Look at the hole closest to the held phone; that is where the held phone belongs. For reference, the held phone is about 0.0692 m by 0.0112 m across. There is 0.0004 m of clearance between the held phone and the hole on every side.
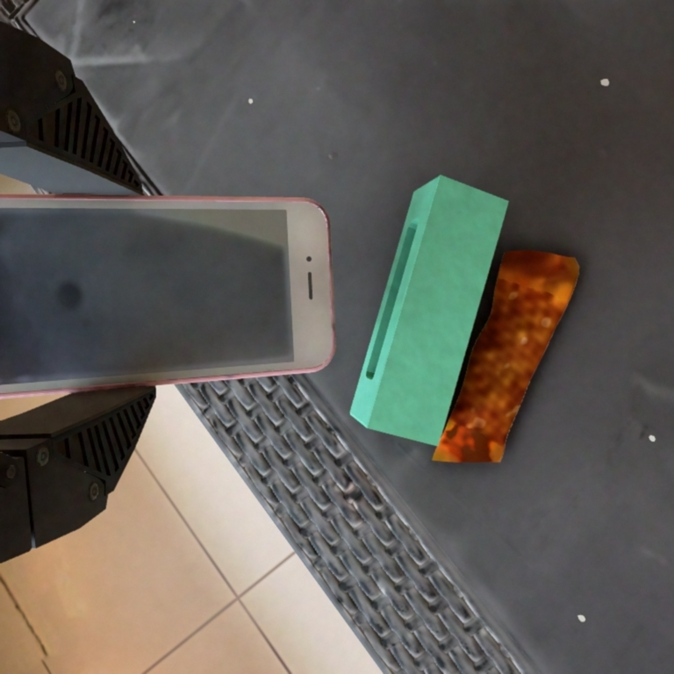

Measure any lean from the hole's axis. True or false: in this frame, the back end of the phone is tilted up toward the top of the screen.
False

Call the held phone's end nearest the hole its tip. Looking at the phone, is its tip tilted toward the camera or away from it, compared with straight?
away

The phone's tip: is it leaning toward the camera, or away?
away

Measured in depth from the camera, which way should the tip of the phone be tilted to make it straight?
Toward the camera

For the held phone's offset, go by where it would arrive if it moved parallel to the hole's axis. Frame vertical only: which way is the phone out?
Toward the bottom

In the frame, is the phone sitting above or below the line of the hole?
Below

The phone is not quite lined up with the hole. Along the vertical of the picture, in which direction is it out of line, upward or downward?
Downward
